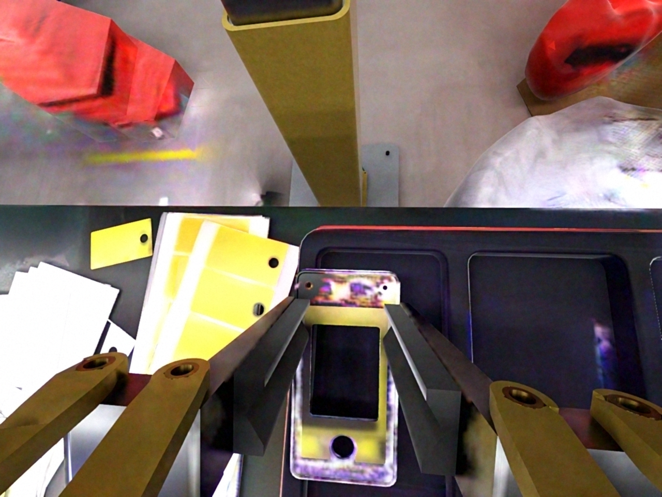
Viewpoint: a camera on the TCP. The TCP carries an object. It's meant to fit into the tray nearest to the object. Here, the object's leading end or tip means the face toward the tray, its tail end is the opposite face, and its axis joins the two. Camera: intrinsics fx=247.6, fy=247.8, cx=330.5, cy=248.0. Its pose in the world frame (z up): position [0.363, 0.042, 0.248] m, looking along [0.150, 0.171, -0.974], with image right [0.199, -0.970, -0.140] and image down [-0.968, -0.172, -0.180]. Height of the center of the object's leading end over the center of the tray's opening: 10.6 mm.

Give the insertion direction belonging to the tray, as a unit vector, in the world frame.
[0.00, 0.00, -1.00]
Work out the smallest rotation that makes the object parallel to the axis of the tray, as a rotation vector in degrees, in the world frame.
[-6, 8, 0]
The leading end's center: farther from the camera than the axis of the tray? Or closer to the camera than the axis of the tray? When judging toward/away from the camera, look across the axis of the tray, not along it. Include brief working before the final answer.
Leading end at [344, 370], tray at [377, 383]
Gap along the axis ≈ 10.6 mm
Pushed straight in, it lands at [346, 364]
Its miss has a component of 14.3 px closer to the camera
Scale that way ≈ 1.93 px/mm
Offset = 14.3 / 1.93 = 7.4 mm
=> closer
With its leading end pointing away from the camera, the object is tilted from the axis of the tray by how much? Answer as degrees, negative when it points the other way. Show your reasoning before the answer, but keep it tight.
If it were straight, the object would be seen about 16° from end-on
It's seen about 25° from end-on
Its tail end leans 25 - 16 = 9° farther from the camera, so its leading end points closer to the camera
=> -9
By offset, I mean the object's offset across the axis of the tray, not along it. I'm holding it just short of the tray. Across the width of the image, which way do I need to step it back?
To the right.
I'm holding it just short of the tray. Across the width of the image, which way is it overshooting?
To the left.
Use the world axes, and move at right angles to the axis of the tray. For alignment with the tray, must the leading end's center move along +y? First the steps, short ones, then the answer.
Move right ≈ 17.4 mm, along [0.11, -0.99, 0.00]
Move farther from the camera ≈ 7.4 mm, along [-0.99, -0.11, 0.00]
y: 17.4 × -0.99 + 7.4 × -0.11 = -18.0 mm
=> no
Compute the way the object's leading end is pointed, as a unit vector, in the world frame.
[0.14, 0.10, -0.98]
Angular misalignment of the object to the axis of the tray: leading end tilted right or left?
left
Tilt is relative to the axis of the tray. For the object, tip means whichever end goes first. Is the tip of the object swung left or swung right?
It's swung left.
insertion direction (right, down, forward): [0.14, 0.18, 0.97]
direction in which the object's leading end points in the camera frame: [0.07, 0.02, 1.00]
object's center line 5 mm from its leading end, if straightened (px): [343, 373]
